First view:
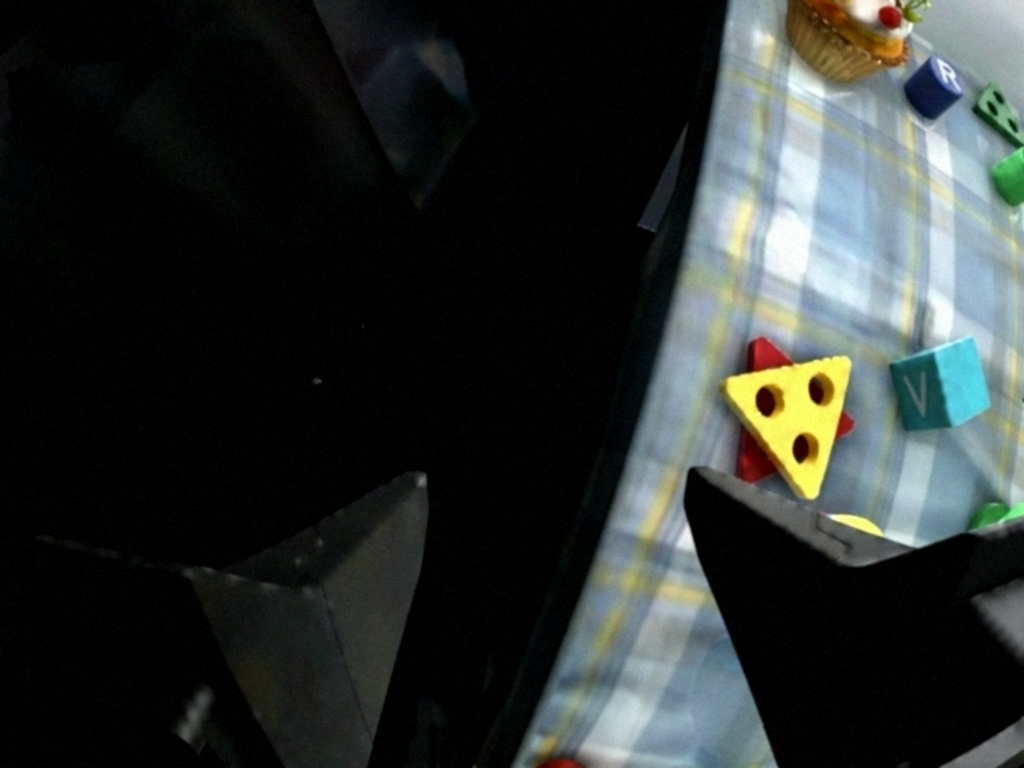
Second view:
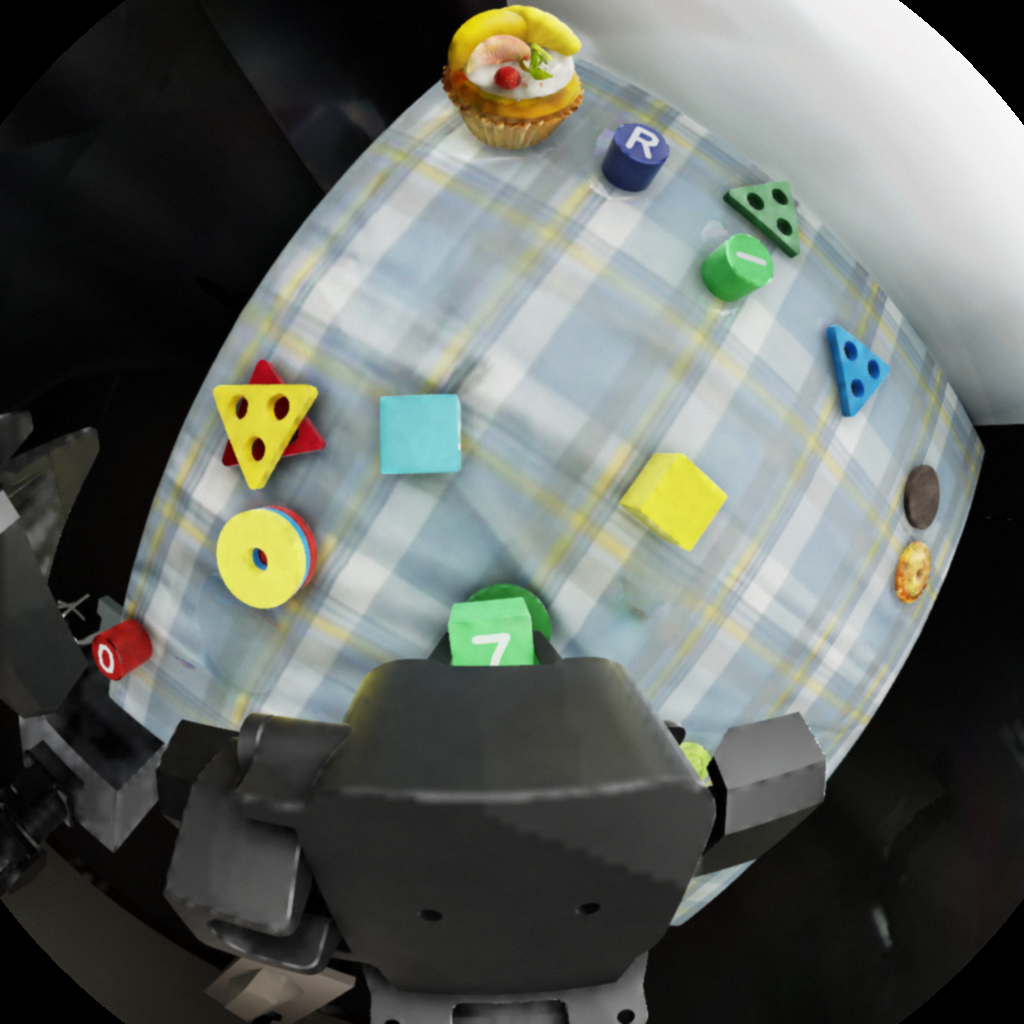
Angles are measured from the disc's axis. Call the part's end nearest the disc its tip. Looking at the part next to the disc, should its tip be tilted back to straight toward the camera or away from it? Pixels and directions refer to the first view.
Its tip should be tilted back toward the camera.

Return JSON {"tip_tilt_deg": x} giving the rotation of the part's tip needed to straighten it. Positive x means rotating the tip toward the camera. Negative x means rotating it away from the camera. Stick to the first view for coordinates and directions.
{"tip_tilt_deg": 2}

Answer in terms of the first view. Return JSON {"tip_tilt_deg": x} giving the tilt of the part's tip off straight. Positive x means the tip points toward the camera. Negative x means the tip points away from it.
{"tip_tilt_deg": -2}

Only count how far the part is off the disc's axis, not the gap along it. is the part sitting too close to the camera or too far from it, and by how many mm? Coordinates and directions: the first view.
too close to the camera, 7.8 mm

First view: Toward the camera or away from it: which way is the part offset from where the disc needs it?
Toward

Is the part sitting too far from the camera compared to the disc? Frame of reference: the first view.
No

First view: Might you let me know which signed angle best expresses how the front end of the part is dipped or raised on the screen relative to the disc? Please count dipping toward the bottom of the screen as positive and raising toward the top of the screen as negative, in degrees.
+4°

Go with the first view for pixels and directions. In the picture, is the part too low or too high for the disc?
It's too high in the picture.
